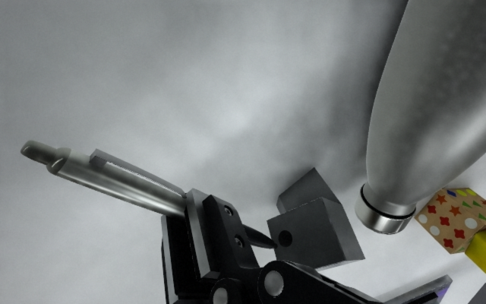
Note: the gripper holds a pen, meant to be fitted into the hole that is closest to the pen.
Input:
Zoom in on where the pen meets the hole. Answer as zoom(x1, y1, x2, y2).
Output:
zoom(230, 204, 330, 304)
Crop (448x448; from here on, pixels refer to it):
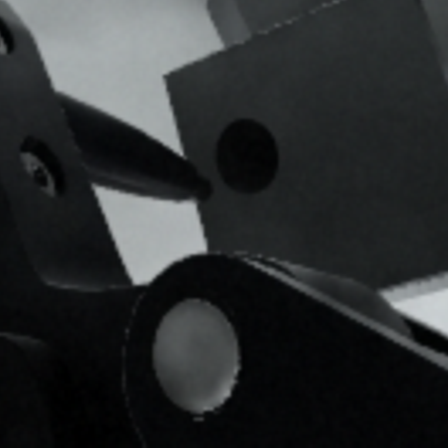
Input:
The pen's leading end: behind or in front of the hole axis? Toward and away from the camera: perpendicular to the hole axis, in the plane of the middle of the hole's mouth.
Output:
Behind
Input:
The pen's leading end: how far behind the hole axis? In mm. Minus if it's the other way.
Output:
5.1
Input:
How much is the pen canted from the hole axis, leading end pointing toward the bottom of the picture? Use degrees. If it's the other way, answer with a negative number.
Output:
10
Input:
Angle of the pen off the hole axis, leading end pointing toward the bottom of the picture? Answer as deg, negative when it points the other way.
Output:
10
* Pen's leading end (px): (203, 190)
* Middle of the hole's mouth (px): (246, 156)
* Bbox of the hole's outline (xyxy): [215, 118, 278, 194]
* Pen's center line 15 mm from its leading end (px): (148, 167)
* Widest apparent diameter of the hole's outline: 76 px
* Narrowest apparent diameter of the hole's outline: 62 px
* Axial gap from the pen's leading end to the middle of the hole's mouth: 3.5 mm
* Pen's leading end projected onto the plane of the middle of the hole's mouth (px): (216, 190)
